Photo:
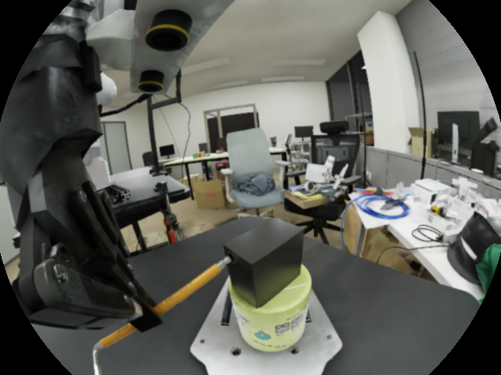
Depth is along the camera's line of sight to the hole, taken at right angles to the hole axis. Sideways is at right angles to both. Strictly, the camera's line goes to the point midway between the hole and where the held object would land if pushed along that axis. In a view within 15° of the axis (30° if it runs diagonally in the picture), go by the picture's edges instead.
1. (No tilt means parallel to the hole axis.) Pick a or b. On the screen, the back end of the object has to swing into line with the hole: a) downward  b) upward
b
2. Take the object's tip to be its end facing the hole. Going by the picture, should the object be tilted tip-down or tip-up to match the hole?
tip-down
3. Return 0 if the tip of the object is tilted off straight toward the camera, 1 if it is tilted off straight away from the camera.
0
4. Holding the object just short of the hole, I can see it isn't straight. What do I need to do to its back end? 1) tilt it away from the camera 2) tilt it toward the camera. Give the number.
2
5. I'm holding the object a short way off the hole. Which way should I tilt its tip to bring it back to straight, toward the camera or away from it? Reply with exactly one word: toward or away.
away
